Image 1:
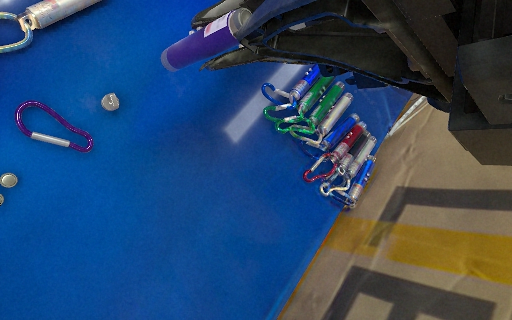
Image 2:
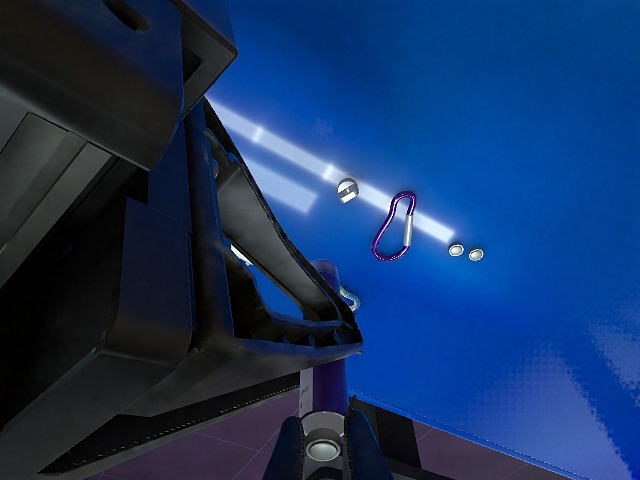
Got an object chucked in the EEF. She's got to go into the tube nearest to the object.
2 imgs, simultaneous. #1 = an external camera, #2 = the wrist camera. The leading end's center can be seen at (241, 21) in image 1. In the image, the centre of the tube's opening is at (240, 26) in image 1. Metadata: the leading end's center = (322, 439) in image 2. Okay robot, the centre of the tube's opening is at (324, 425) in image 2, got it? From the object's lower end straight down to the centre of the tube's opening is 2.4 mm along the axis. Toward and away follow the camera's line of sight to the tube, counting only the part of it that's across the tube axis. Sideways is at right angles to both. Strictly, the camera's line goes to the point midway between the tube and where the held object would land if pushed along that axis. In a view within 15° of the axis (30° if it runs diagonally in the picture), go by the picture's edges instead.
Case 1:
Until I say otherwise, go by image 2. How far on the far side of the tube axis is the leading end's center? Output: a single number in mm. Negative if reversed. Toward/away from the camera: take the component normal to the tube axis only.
+2

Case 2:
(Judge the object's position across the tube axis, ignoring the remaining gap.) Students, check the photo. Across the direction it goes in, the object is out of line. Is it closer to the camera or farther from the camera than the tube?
Farther
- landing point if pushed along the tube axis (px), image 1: (237, 22)

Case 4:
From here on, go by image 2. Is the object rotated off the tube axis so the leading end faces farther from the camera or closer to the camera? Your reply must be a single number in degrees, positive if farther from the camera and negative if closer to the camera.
+6

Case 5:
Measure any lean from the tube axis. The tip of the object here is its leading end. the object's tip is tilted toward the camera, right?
no

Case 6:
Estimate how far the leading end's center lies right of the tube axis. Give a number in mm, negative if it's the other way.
0
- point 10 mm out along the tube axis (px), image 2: (325, 467)
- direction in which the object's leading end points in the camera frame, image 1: [-0.71, -0.02, 0.71]
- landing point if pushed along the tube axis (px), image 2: (322, 429)
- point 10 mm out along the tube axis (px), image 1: (256, 17)
